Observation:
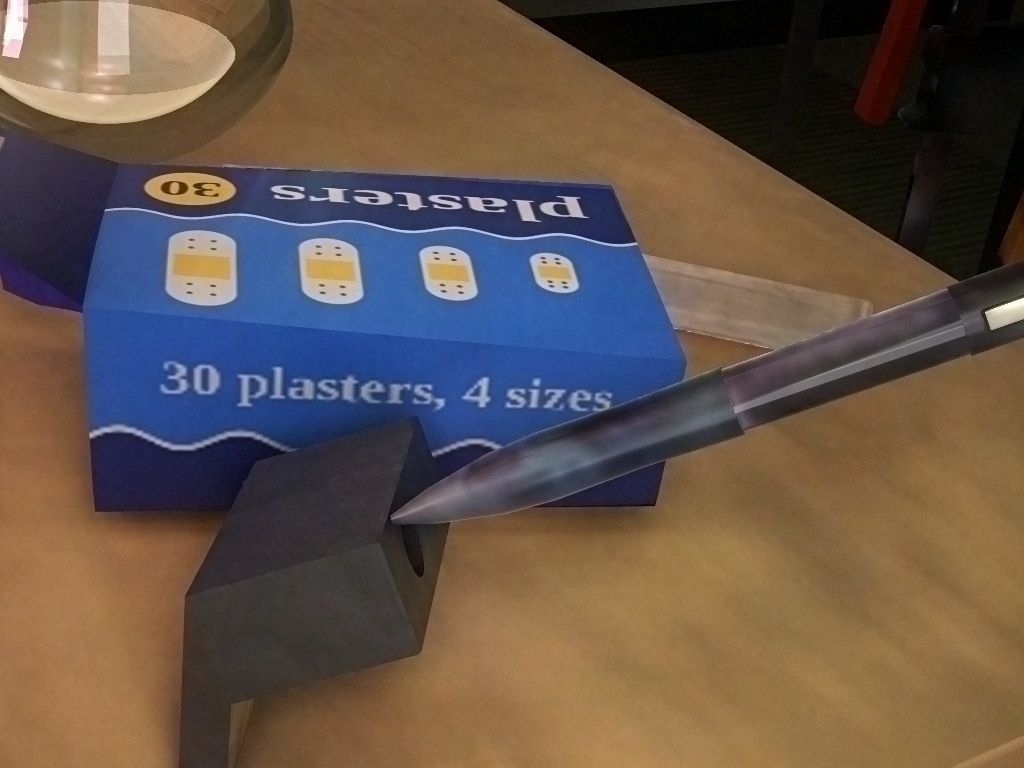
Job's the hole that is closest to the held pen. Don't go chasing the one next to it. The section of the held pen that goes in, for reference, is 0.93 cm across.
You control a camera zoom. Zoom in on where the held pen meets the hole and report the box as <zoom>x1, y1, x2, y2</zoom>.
<zoom>310, 400, 660, 750</zoom>
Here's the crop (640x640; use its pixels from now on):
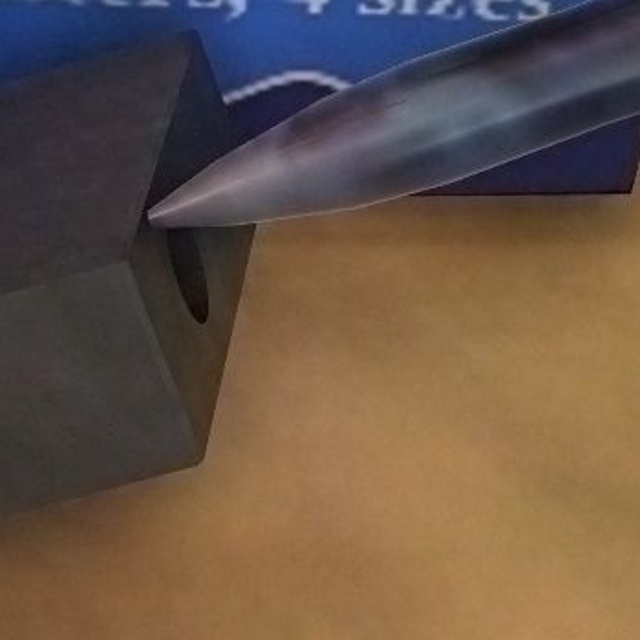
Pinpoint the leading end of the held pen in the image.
(151, 219)
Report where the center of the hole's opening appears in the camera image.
(187, 264)
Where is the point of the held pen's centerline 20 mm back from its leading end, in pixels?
(392, 135)
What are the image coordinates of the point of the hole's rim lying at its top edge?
(171, 203)
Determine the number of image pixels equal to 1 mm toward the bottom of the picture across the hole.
12.5
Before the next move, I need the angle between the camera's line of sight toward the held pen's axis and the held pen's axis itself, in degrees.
74°
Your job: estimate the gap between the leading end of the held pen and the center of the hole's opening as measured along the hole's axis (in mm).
0.5 mm
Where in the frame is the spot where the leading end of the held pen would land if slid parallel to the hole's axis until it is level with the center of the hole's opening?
(144, 221)
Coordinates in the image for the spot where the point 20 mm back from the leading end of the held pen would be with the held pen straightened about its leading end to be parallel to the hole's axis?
(398, 150)
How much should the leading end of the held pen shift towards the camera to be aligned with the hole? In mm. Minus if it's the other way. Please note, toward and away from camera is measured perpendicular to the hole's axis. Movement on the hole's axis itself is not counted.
-9.7
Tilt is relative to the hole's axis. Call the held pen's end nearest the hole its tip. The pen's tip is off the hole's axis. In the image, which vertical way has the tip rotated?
Down
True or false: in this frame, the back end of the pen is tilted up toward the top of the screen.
True
